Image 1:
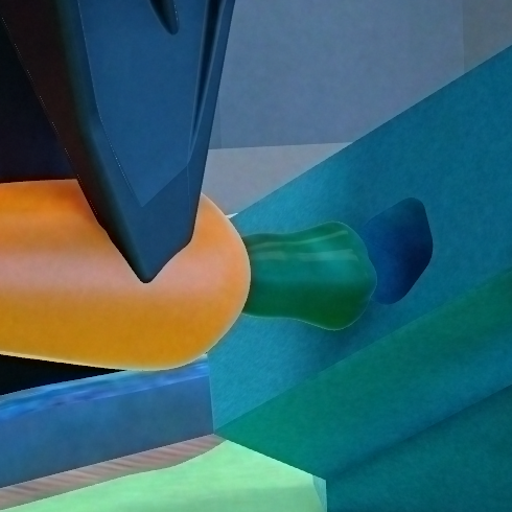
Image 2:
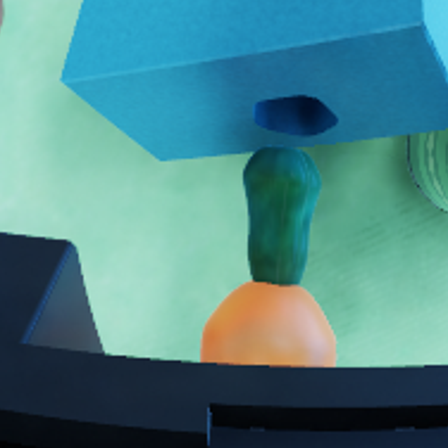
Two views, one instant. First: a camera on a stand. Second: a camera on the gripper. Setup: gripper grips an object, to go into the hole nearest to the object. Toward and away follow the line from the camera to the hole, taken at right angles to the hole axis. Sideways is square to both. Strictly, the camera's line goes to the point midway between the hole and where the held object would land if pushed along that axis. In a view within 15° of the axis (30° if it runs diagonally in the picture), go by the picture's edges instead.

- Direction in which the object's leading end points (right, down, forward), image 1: [0.65, -0.01, 0.76]

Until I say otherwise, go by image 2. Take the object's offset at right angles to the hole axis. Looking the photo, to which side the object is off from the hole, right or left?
Left

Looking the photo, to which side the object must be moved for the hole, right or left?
Right
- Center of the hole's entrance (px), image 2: (295, 116)

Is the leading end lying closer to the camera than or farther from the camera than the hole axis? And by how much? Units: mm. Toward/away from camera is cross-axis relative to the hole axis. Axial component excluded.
Farther, 6.4 mm

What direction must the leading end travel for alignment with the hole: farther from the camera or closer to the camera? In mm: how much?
Closer, 6.4 mm
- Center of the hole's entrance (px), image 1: (392, 251)
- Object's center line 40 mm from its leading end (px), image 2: (270, 327)

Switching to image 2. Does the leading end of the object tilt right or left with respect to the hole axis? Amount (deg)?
Left, 1°
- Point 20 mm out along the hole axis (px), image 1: (311, 208)
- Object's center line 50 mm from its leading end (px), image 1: (128, 268)
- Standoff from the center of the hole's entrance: 4.7 mm

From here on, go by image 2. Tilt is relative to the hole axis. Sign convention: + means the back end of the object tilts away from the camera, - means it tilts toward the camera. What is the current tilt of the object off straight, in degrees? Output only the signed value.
+18

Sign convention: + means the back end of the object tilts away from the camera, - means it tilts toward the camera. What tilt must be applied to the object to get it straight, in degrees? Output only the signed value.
-18
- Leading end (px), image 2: (283, 147)
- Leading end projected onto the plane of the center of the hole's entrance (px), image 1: (375, 287)
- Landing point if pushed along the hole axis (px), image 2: (284, 128)
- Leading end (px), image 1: (356, 277)
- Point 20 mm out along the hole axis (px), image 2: (288, 202)

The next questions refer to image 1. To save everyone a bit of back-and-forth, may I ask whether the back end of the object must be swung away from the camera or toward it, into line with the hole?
Away

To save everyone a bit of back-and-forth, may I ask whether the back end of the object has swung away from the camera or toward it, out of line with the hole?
Toward
